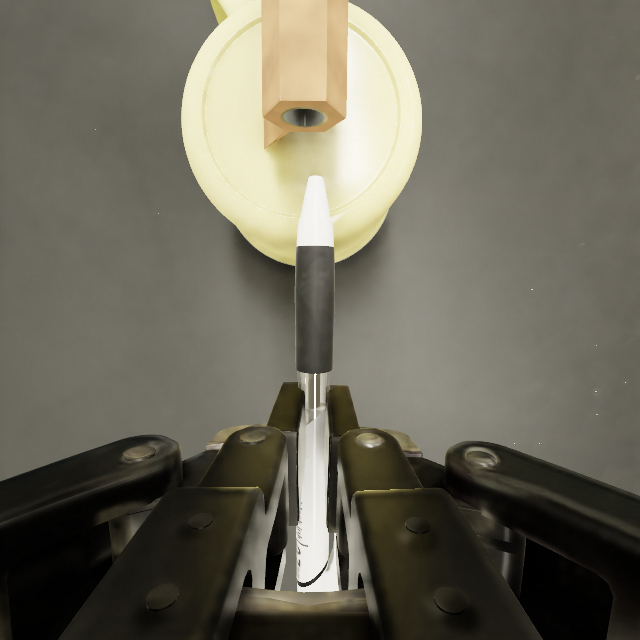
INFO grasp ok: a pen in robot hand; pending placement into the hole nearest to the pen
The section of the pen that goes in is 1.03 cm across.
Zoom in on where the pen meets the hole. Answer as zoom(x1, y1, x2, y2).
zoom(170, 50, 460, 340)
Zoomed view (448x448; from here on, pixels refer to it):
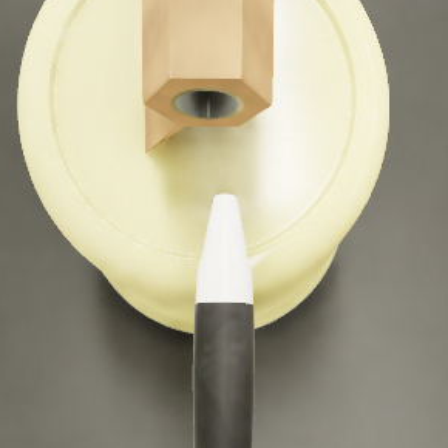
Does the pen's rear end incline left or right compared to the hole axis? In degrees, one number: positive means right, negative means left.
-0.1
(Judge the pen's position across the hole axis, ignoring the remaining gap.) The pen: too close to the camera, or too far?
Too close
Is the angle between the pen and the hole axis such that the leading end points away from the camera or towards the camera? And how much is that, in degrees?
Towards, 0.3°
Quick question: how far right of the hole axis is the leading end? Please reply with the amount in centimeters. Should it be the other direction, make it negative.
0.32
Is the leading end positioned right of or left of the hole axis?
Right
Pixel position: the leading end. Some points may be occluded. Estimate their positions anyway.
(225, 196)
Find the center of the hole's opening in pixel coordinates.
(207, 104)
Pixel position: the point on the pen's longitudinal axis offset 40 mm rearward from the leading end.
(223, 422)
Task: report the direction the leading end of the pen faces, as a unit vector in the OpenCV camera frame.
[0.01, -0.99, -0.12]
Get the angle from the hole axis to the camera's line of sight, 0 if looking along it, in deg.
67.7°
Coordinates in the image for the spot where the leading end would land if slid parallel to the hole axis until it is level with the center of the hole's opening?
(226, 97)
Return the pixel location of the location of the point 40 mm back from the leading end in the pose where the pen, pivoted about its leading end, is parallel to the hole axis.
(223, 422)
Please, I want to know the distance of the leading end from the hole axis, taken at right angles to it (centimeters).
0.46 cm
